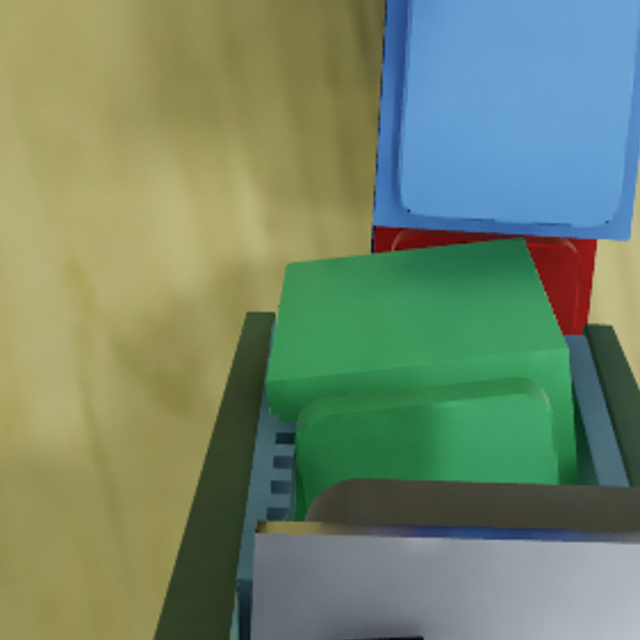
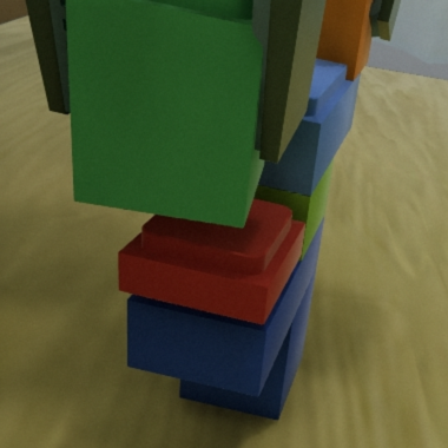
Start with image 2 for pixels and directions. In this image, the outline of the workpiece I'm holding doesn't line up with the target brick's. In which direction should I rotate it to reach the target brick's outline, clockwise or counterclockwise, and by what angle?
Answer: Clockwise, 10°.
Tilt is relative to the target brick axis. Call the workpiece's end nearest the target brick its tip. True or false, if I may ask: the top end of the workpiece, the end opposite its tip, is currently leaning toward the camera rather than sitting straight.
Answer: True
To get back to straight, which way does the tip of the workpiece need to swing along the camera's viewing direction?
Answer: Toward the camera
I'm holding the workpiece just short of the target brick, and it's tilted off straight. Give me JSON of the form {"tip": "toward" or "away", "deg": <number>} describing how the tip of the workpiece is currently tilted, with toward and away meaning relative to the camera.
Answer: {"tip": "away", "deg": 2}
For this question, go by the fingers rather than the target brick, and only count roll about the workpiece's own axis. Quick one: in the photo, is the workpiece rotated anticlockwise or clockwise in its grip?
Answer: It's rotated anticlockwise in its grip.
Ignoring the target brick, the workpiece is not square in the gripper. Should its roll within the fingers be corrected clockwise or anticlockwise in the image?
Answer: Clockwise
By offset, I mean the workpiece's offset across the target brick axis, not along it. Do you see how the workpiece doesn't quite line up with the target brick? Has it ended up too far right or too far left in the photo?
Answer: It's ended up too far left.
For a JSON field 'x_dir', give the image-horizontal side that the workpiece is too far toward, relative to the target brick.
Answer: left
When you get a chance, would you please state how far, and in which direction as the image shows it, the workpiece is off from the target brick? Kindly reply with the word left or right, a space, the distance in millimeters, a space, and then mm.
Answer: left 9.3 mm
